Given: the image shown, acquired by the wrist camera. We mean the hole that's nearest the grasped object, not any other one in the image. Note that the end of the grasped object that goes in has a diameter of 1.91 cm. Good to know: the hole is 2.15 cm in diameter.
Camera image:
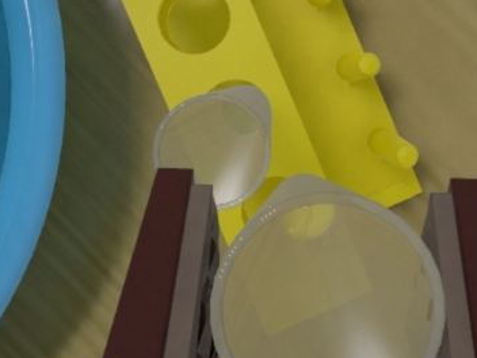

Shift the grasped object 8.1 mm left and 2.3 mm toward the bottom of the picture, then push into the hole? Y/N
No. Swing the grasped object's rear end 5 degrees toward the bottom of the picture, pivoting on its leading end. Then make that move, and slide it straight in.
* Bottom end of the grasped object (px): (304, 205)
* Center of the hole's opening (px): (277, 212)
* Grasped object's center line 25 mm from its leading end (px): (305, 209)
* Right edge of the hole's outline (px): (313, 212)
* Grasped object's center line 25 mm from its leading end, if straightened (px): (307, 218)
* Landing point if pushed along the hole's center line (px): (303, 204)
